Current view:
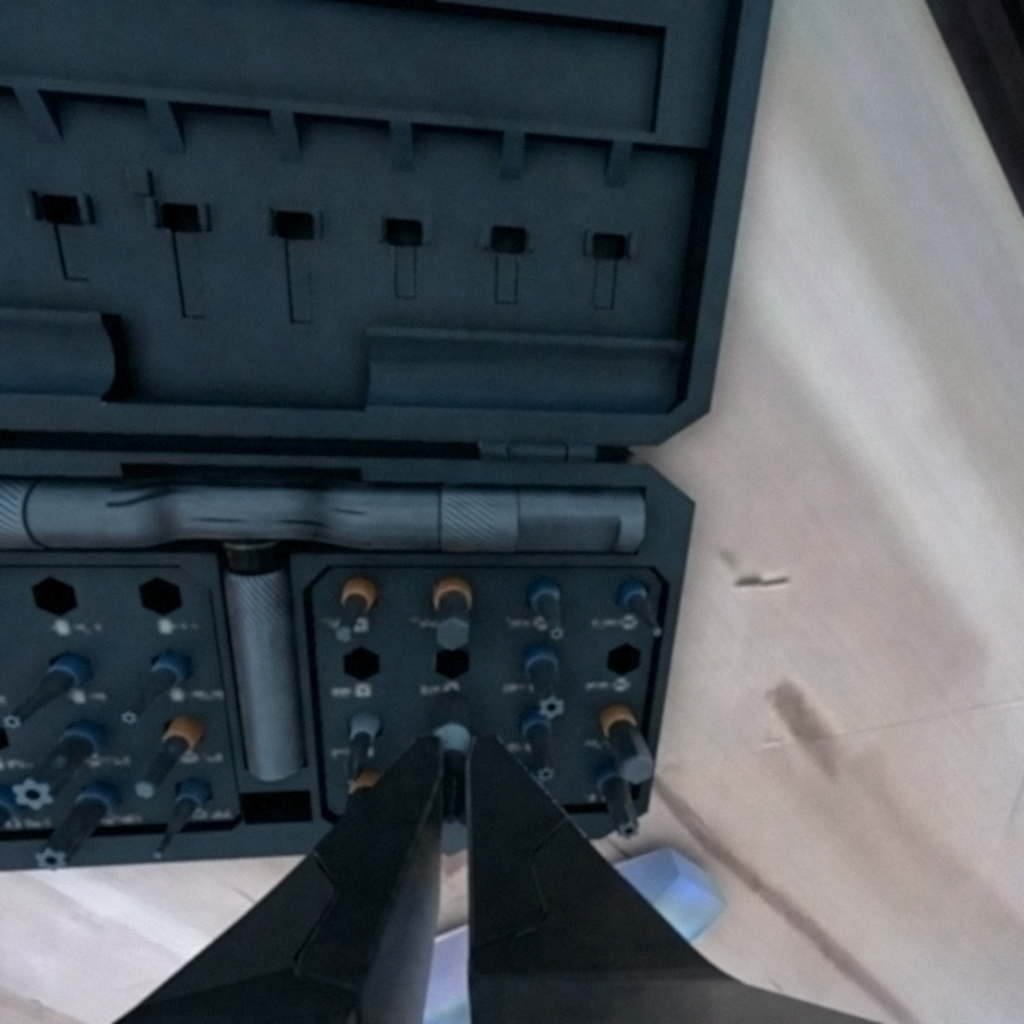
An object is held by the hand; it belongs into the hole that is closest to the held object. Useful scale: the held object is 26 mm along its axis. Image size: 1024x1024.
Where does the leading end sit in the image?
[452, 702]
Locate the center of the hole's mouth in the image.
[452, 662]
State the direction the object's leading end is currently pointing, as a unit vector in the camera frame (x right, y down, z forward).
[-0.10, -0.32, 0.94]
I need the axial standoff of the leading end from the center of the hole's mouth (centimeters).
0.9
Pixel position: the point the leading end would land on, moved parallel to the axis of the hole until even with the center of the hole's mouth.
[452, 675]
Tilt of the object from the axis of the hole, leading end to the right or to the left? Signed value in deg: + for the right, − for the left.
0
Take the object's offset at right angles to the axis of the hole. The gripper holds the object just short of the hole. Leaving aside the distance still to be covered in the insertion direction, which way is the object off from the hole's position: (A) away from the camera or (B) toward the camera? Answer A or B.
A
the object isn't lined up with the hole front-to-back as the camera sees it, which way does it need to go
forward, toward the camera
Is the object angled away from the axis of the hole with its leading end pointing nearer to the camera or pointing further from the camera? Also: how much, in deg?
1 deg nearer
